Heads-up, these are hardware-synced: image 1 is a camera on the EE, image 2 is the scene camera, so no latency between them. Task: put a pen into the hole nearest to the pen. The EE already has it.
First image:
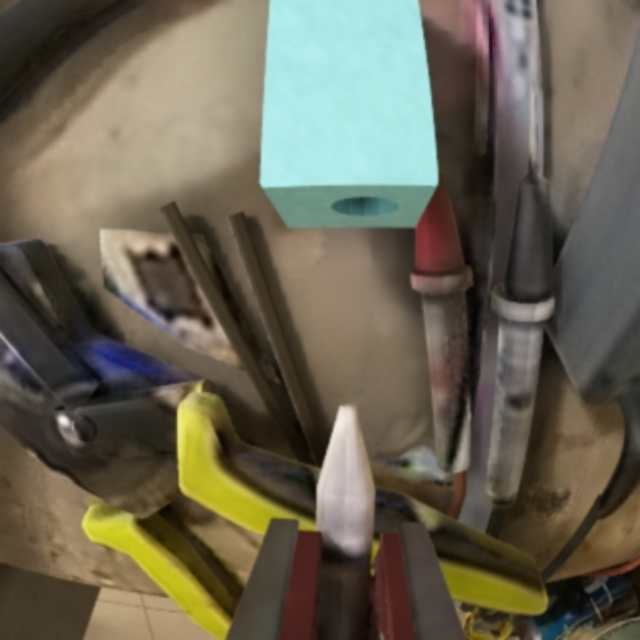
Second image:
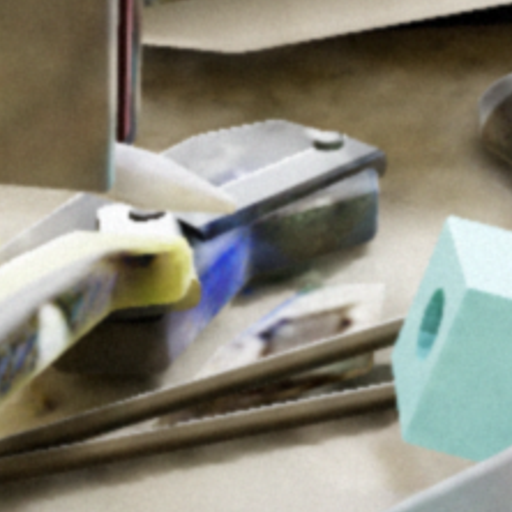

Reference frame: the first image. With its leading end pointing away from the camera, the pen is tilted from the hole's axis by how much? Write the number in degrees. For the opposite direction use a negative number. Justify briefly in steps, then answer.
If it were straight, the pen would be seen about 99° from end-on
It's seen about 97° from end-on
Its back end leans 99 - 97 = 2° nearer to the camera, so its leading end points further from the camera
Final answer: 2

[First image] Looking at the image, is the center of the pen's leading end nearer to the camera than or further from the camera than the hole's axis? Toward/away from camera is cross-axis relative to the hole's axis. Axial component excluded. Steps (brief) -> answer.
The first image: leading end at (347, 404), hole at (364, 207)
The second image: leading end at (236, 207), hole at (430, 324)
Let g be the gap along the axis, d the offset away from the first image's camera, and s the offset to the right in the first image
s ≈ -2.3 mm
In the first image it looks 23.4 mm out along the axis: 0.96 g + 0.29 d + 0.01 s = 23.4
In the second image it looks -7.7 mm across the axis (down is positive): 0.91 d + 0.4 s = -7.7
Solving: g = 26.6 mm, d = -7.5 mm
Final answer: nearer
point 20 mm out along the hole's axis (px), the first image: (365, 348)
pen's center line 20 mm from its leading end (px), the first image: (343, 553)
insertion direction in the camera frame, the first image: [0.01, -1.00, 0.02]
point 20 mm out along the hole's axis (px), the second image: (272, 282)
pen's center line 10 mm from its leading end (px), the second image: (157, 184)
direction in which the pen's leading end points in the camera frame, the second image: [0.96, 0.28, -0.02]
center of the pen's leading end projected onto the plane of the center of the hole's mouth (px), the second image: (450, 264)
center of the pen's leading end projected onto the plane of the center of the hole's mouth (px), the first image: (347, 190)
